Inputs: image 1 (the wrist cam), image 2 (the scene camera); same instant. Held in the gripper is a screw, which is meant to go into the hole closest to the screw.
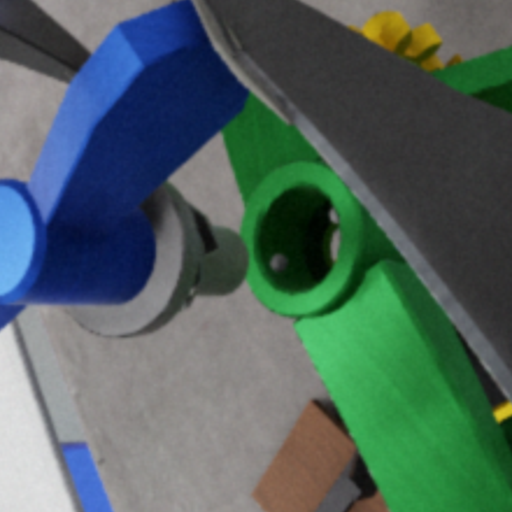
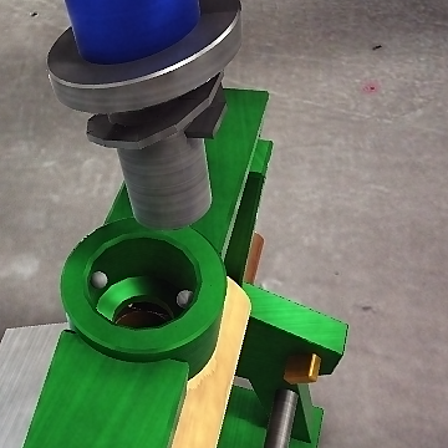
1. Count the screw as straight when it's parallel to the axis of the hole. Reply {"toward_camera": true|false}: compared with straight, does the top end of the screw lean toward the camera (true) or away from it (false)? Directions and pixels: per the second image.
{"toward_camera": false}

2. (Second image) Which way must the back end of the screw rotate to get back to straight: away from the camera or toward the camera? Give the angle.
Toward the camera, 11°

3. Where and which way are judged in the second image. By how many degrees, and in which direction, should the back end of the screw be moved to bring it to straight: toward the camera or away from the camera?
11°, toward the camera

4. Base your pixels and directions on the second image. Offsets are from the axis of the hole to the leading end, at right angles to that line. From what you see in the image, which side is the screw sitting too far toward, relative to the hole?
The right

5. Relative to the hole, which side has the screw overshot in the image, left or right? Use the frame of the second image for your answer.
Right

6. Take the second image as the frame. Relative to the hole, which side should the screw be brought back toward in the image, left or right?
Left

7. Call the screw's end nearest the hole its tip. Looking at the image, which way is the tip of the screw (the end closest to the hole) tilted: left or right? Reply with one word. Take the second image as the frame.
right

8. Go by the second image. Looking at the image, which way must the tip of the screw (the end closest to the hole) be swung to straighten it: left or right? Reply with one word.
left

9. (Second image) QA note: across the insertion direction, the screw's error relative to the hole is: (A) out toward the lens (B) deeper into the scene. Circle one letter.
B

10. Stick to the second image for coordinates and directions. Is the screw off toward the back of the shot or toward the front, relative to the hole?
Toward the back
